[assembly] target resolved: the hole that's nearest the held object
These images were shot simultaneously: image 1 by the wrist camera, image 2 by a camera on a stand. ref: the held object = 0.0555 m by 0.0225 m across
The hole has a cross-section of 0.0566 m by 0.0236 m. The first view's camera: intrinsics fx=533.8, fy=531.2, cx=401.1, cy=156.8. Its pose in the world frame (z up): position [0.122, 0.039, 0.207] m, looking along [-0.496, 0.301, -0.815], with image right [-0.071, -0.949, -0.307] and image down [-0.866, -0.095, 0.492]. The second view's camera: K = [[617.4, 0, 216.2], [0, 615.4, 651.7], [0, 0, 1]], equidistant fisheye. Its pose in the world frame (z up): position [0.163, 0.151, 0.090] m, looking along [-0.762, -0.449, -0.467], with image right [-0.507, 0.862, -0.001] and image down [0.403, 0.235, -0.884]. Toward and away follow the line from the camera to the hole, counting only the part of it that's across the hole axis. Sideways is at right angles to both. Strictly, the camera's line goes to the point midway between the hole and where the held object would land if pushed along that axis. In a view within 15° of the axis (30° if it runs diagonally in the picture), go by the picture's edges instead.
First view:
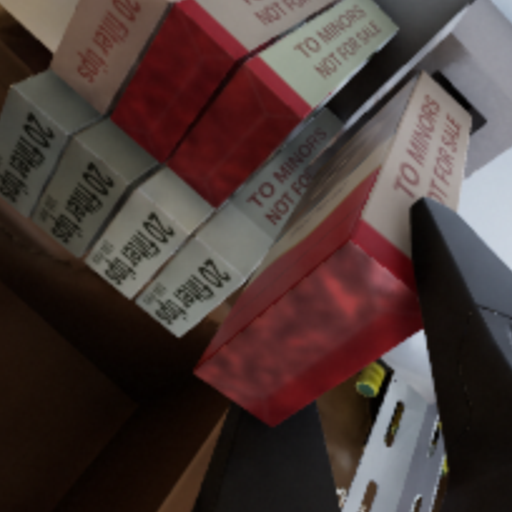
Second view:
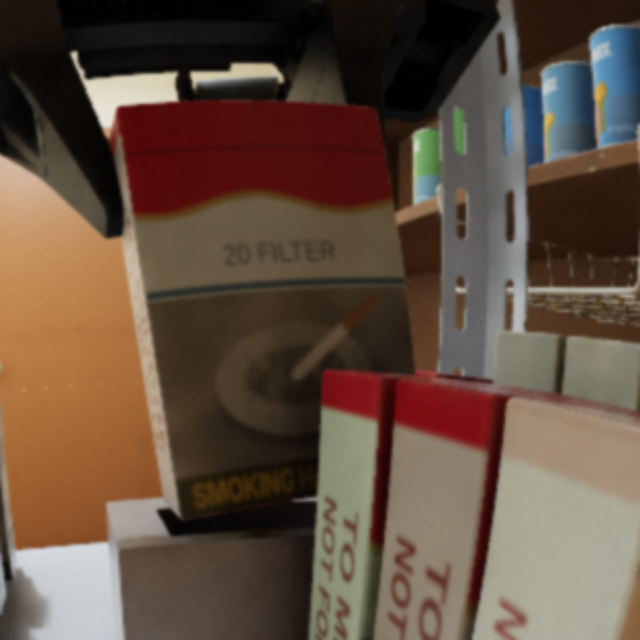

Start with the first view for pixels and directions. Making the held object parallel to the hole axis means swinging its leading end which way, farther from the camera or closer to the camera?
Closer
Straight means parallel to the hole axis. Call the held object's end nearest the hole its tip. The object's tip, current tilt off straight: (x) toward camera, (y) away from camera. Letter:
y
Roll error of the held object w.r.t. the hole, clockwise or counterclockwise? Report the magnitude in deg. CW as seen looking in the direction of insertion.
Counterclockwise, 1 deg
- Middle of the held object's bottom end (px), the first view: (390, 145)
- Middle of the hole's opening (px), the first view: (405, 143)
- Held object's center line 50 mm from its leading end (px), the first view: (353, 234)
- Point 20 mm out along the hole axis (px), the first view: (386, 173)
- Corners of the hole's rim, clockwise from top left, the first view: (334, 162), (437, 69), (488, 121), (379, 205)
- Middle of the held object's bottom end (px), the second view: (293, 490)
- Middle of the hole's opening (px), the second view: (283, 514)
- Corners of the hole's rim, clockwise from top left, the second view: (155, 508), (369, 499), (414, 524), (170, 536)
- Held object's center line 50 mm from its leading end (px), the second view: (264, 270)
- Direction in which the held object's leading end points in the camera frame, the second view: [0.14, 0.90, 0.42]
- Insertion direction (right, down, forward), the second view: [0.00, 0.88, 0.47]
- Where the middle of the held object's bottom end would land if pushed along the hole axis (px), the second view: (291, 518)
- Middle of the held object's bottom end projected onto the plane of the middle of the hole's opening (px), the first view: (396, 136)
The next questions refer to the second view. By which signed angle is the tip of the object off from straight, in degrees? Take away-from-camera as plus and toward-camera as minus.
-2°
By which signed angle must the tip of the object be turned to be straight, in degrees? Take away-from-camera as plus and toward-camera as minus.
+2°
